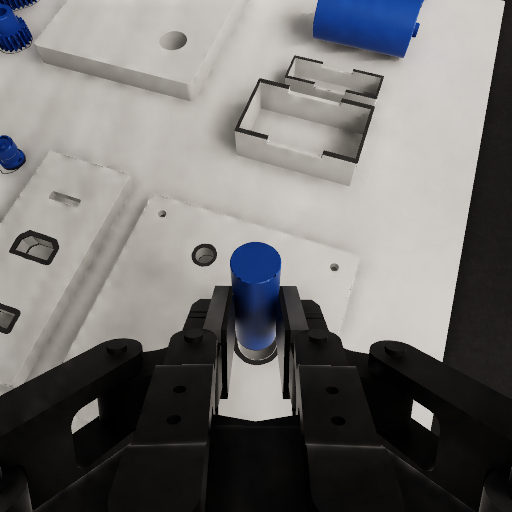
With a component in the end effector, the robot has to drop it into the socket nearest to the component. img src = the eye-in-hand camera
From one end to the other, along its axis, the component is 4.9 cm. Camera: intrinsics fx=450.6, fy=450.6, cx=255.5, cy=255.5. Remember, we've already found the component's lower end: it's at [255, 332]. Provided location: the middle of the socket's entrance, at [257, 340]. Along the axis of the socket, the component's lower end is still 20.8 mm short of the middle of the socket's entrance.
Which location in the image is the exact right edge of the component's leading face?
[276, 332]

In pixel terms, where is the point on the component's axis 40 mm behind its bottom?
[255, 277]

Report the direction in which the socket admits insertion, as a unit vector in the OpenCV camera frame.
[0.01, 0.43, 0.90]

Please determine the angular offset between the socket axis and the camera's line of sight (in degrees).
15 degrees

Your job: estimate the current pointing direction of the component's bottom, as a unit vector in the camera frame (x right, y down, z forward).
[0.00, 0.58, 0.81]

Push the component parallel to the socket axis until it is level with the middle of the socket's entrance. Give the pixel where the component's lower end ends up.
[256, 345]

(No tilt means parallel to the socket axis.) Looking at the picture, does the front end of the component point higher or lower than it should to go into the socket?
lower

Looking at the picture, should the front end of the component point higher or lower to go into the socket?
higher

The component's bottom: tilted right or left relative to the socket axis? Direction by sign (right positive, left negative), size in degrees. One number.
-1

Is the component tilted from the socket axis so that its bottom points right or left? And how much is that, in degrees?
left, 1 degree

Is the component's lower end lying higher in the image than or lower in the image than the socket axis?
lower

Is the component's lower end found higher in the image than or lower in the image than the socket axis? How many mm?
lower, 2.2 mm
